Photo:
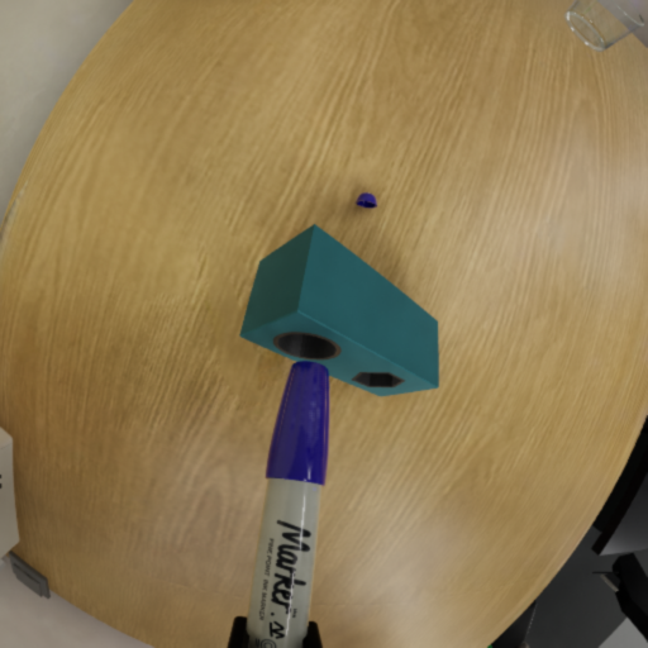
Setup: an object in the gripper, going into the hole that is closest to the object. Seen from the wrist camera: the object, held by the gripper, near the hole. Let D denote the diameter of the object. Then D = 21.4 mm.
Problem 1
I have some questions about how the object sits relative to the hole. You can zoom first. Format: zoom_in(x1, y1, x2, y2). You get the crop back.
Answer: zoom_in(140, 250, 480, 590)
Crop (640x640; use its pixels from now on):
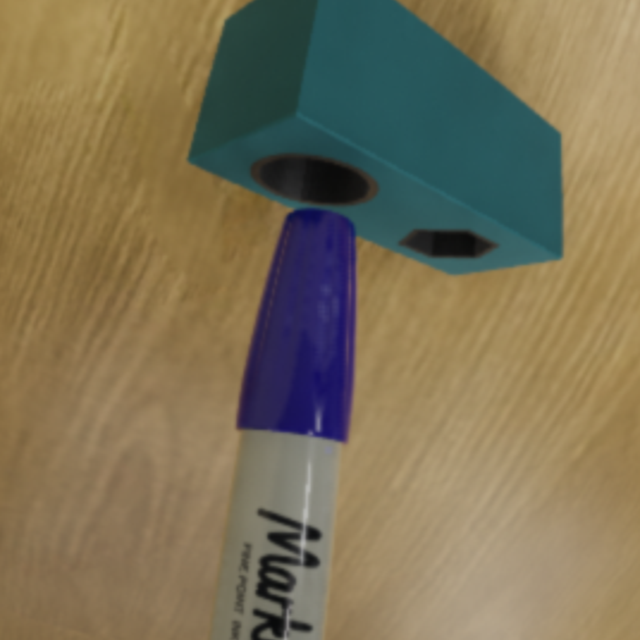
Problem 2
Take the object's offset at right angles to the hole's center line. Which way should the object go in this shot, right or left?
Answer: It should go left.
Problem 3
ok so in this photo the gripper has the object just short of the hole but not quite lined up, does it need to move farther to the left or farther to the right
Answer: farther to the left
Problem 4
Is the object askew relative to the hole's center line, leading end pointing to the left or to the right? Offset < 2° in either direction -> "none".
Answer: none
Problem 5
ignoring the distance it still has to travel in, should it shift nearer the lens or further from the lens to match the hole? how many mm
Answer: further from the lens, 5.8 mm
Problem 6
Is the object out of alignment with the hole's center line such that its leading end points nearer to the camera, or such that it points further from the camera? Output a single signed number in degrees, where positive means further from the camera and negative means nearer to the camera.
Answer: 7
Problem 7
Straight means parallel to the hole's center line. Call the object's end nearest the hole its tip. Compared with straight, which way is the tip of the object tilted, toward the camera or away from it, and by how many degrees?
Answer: Away from the camera, 7°
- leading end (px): (319, 224)
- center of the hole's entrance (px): (313, 182)
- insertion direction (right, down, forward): [0.13, -0.89, 0.45]
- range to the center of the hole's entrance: 14.0 cm
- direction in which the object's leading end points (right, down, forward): [0.10, -0.83, 0.55]
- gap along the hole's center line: 11.6 mm
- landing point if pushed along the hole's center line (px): (327, 174)
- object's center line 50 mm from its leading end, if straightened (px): (283, 465)
